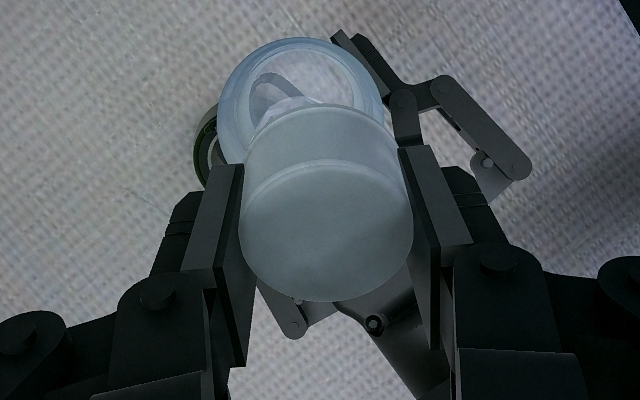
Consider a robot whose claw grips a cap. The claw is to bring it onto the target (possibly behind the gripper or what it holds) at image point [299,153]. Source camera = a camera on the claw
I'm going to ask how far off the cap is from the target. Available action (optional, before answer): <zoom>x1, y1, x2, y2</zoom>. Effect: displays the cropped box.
<zoom>210, 10, 490, 290</zoom>
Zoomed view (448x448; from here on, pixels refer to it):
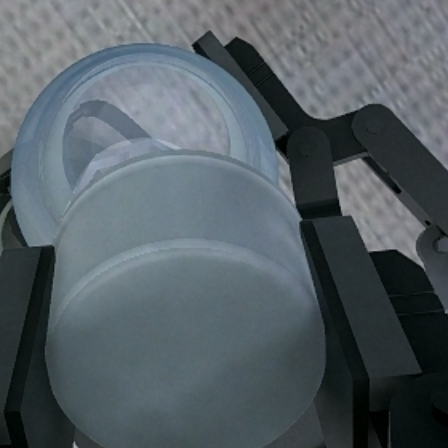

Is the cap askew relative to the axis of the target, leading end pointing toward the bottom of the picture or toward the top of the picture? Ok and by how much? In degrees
19.8° up
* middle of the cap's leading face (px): [180, 267]
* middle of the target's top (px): [143, 228]
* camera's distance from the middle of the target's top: 15.4 cm
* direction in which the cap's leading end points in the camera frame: [-0.03, -0.56, 0.83]

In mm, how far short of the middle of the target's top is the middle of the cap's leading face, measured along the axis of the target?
Hard to tell when looking along the axis: probably 21 to 37 mm. A side view would settle it.
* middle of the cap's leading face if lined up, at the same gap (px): [141, 267]
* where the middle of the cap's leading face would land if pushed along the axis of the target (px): [174, 229]
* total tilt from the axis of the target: 19.9°
